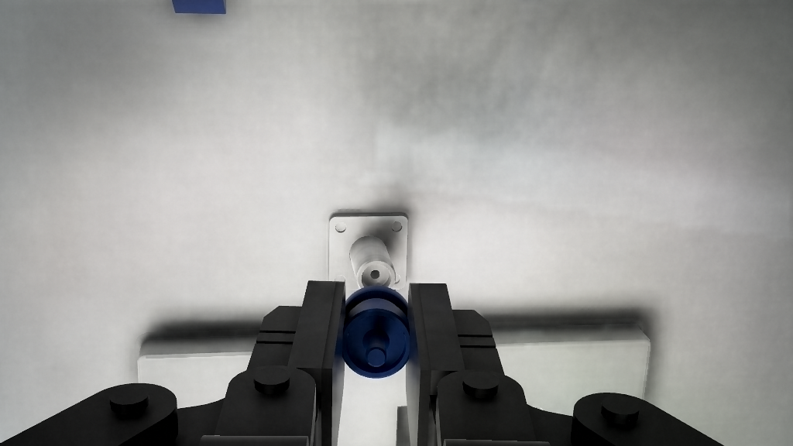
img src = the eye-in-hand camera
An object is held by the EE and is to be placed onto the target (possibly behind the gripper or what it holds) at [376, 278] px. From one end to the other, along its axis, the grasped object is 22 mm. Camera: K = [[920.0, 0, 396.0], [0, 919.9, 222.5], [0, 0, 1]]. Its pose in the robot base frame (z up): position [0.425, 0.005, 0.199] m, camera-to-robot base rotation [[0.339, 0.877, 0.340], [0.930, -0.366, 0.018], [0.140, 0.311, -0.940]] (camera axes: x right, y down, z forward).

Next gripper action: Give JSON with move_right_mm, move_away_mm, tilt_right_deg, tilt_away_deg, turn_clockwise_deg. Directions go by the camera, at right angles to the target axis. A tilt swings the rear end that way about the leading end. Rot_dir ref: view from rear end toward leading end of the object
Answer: {"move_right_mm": 2.5, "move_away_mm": -2.6, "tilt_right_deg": 4, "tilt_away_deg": 9, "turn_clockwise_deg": 0}
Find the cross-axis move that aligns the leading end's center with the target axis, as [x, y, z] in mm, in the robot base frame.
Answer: [-2.4, 2.7, 0.0]
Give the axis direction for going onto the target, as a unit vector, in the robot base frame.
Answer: [0.00, 0.00, -1.00]
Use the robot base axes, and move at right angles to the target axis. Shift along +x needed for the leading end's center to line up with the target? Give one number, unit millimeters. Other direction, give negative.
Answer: -2.4
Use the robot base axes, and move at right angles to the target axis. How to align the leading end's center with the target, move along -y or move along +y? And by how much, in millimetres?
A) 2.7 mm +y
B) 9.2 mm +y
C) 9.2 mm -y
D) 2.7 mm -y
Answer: A
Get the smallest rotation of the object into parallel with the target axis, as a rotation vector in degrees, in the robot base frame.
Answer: [-4, 9, 0]
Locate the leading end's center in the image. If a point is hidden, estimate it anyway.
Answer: (376, 320)
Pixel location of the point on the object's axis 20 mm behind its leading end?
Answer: (376, 354)
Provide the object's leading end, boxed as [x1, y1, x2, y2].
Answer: [339, 284, 412, 355]
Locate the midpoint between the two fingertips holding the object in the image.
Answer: (376, 346)
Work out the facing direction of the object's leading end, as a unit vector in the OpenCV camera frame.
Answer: [-0.02, -0.19, 0.98]
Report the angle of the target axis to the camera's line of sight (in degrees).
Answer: 23°
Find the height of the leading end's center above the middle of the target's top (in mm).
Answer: 13.8 mm
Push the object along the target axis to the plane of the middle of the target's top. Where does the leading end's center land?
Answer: (368, 293)
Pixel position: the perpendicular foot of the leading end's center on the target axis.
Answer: (385, 304)
